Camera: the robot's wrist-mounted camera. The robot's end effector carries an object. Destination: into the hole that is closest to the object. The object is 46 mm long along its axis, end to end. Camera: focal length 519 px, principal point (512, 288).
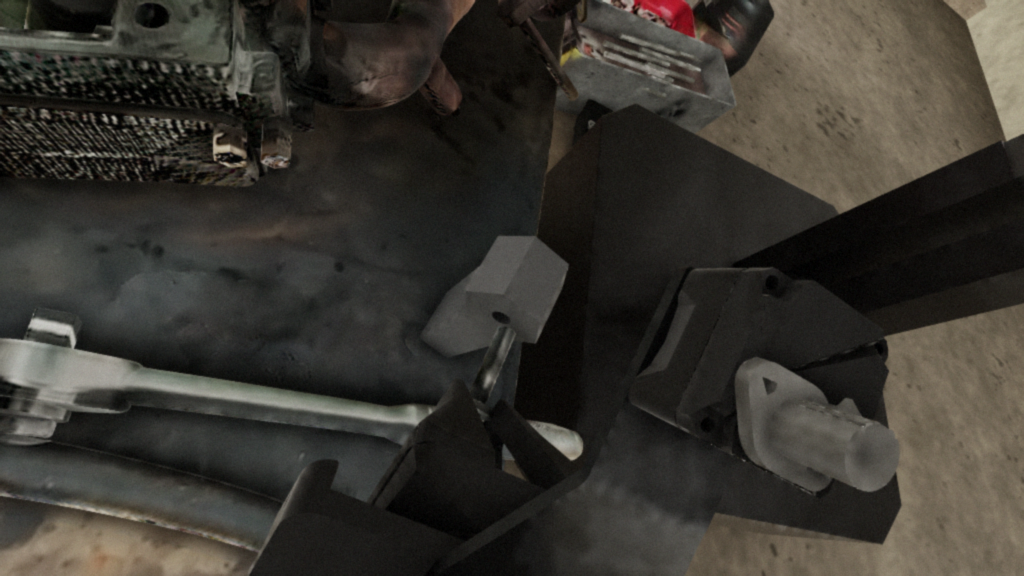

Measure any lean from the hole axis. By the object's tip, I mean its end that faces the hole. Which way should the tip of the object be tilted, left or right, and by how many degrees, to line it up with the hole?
Right, 4 degrees

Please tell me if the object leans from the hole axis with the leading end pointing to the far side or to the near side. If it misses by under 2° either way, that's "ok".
Near side
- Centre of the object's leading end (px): (507, 330)
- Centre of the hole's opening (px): (501, 317)
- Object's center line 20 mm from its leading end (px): (488, 373)
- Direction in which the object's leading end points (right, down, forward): [0.37, -0.82, 0.44]

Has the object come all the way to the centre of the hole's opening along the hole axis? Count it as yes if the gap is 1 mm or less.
No
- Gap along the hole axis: 4 mm
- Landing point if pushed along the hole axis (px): (511, 322)
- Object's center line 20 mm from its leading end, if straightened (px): (486, 370)
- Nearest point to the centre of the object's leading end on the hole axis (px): (497, 325)
